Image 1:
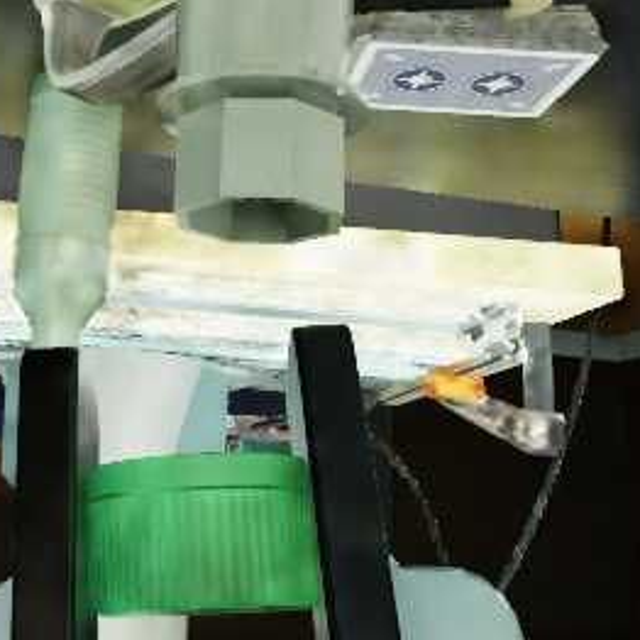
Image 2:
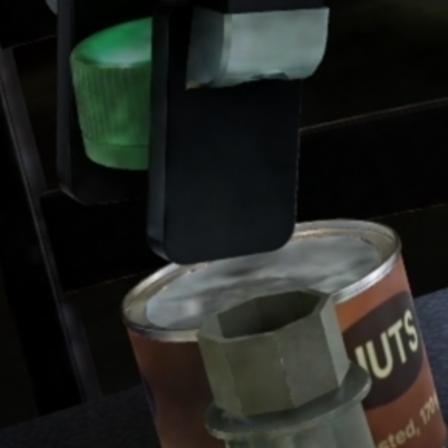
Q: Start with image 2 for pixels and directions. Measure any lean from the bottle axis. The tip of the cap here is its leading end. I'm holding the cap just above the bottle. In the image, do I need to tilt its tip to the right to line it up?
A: Yes
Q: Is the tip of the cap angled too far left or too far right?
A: Too far left
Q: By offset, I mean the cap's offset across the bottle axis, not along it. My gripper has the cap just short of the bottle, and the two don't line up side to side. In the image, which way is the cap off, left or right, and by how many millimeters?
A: Left, 6.2 mm
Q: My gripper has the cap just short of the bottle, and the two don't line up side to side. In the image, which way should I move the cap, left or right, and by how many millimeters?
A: Right, 6.2 mm
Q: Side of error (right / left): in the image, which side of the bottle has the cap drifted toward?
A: Left
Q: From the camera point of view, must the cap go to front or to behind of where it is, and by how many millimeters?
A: To front, 4.2 mm
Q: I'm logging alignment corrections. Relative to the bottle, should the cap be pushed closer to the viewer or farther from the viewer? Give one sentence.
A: It should be pushed closer to the viewer.
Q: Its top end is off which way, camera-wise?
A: Toward the camera.
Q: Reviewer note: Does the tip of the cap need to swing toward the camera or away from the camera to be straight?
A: The tip needs to swing 5° toward the camera.
